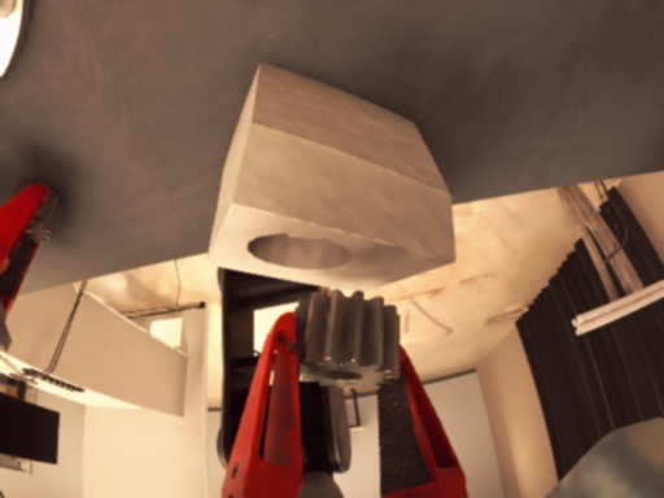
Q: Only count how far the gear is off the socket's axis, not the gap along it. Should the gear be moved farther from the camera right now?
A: No
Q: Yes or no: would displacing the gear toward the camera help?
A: Yes
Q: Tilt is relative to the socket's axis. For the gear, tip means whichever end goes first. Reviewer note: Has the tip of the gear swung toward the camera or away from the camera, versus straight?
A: The tip has swung 17° away from the camera.
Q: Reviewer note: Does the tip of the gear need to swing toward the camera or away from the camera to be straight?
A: The tip needs to swing 17° toward the camera.
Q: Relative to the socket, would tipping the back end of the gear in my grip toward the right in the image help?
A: Yes
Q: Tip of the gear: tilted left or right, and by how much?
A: Right by 3°
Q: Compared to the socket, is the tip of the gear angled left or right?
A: Right.
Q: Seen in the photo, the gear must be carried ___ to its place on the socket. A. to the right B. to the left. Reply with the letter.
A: B
